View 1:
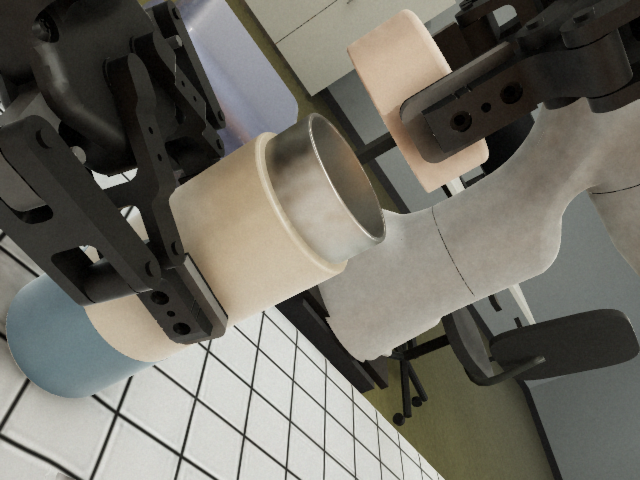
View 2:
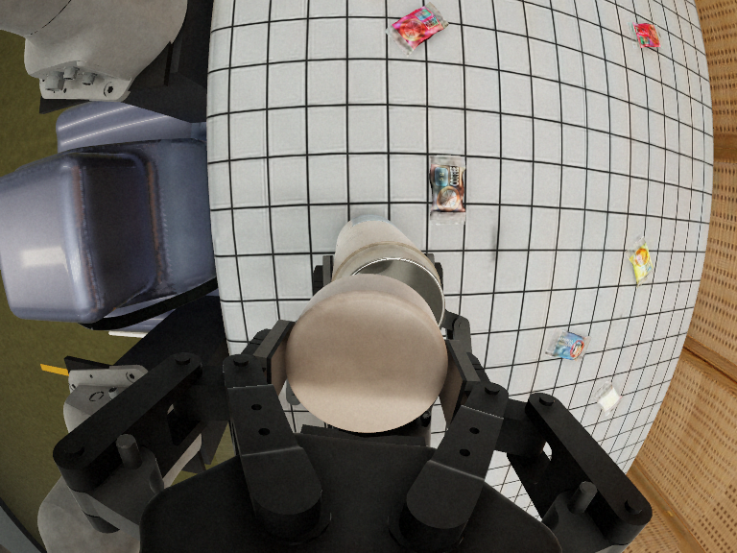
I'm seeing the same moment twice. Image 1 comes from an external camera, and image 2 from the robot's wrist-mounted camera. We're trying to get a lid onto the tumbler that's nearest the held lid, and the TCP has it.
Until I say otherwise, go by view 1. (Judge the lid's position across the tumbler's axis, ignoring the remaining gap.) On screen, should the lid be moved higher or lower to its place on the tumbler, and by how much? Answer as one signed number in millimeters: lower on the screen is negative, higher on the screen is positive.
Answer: -11.0 mm
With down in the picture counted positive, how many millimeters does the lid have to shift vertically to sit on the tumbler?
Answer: 11.0 mm
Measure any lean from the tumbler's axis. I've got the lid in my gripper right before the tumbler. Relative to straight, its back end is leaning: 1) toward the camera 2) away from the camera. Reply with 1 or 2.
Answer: 2
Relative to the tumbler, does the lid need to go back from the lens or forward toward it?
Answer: Forward toward the lens, 9.7 mm.
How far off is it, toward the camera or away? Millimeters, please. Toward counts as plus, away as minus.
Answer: -9.7 mm
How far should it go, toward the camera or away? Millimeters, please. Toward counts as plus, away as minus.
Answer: +9.7 mm
